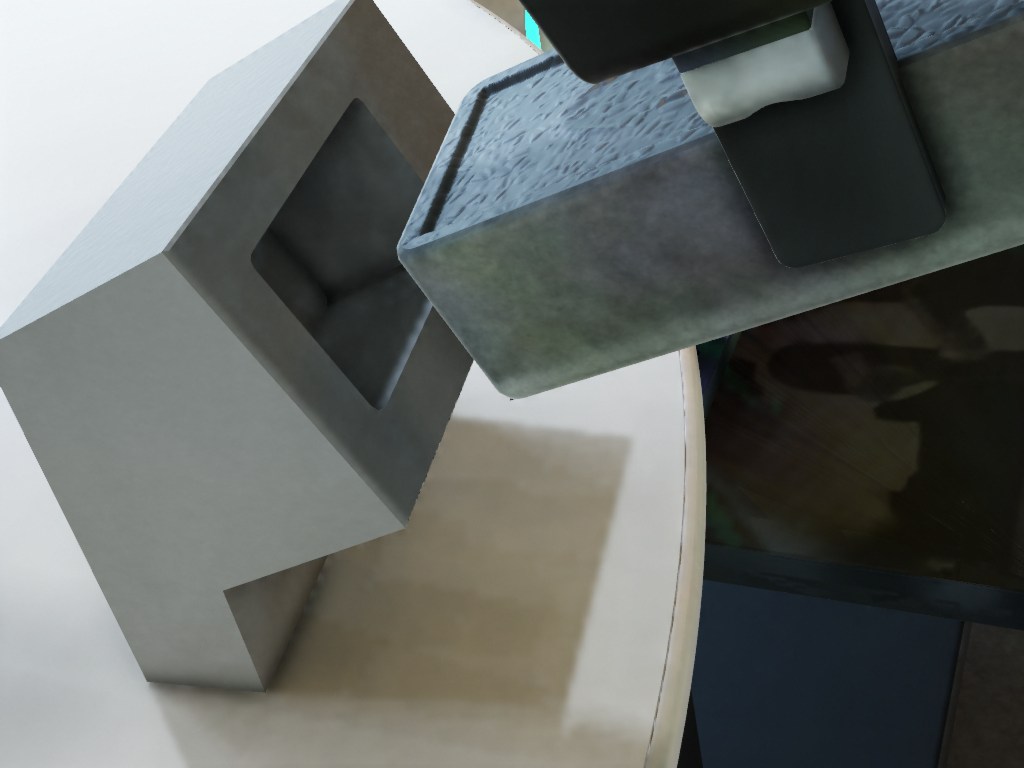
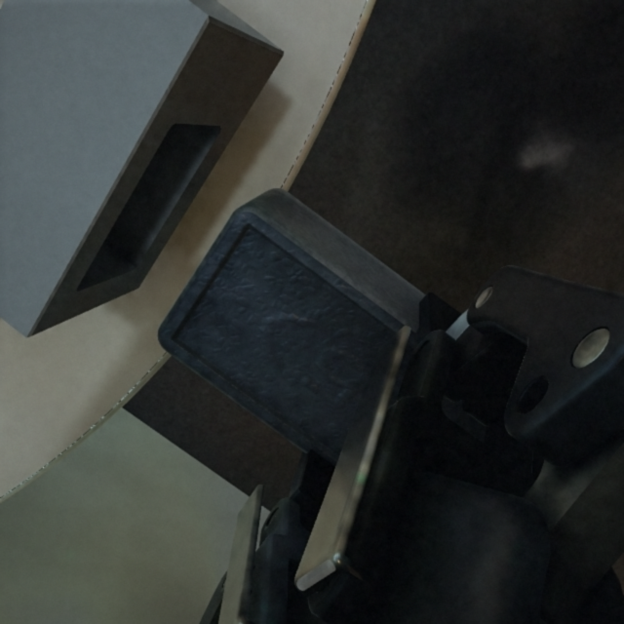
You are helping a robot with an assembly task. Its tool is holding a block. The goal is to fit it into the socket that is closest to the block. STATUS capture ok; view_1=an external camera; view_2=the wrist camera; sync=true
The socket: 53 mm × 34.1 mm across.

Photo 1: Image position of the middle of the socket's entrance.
(368, 247)
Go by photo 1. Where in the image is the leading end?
(478, 240)
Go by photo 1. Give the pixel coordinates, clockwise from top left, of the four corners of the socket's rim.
(356, 93), (464, 237), (380, 417), (246, 259)
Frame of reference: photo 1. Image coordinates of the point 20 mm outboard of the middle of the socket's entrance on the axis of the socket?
(459, 202)
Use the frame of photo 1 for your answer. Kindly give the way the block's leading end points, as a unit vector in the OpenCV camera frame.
[-0.83, 0.26, 0.49]
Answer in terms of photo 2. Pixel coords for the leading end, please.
(212, 258)
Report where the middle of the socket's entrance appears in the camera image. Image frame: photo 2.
(151, 206)
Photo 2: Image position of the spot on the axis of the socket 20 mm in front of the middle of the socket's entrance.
(208, 250)
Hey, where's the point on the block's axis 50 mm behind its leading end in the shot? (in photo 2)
(352, 362)
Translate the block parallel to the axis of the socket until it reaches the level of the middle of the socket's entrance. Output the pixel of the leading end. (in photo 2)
(155, 214)
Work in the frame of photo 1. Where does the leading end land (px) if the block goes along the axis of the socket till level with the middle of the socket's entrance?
(382, 285)
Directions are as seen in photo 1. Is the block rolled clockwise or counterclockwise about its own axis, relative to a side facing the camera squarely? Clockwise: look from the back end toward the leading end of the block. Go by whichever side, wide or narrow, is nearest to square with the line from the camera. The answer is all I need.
Counterclockwise
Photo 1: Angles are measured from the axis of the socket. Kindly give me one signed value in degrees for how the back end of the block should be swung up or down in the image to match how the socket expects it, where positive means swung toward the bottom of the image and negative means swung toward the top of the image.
-4°
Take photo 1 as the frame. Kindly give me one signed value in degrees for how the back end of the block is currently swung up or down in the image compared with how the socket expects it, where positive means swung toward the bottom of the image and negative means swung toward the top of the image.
+4°
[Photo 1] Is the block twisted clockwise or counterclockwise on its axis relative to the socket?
Counterclockwise
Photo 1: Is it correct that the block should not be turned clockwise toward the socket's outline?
No
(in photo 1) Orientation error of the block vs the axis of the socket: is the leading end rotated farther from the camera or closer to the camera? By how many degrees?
Closer, 1°
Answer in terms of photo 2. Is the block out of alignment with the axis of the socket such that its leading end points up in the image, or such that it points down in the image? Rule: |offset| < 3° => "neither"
neither
